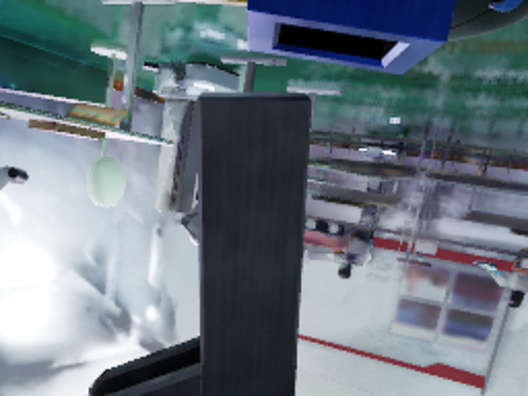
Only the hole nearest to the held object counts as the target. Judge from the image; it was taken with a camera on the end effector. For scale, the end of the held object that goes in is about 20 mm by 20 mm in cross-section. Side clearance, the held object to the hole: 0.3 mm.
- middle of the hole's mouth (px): (334, 46)
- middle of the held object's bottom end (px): (251, 93)
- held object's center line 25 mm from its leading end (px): (248, 230)
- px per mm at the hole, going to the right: 5.6
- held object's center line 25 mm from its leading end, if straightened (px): (229, 231)
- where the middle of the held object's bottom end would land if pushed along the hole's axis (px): (260, 34)

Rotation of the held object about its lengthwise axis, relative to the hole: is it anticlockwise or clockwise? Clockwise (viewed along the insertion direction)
clockwise

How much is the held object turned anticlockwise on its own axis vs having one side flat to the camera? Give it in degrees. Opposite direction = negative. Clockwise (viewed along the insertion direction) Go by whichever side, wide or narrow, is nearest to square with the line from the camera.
-3

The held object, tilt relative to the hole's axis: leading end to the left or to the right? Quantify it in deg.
8° left

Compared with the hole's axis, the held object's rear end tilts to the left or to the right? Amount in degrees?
8° right

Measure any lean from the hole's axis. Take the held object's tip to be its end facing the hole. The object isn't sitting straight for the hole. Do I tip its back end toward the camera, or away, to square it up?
Toward

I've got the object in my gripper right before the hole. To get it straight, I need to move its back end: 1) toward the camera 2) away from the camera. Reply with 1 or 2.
1
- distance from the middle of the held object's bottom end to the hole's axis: 13.5 mm
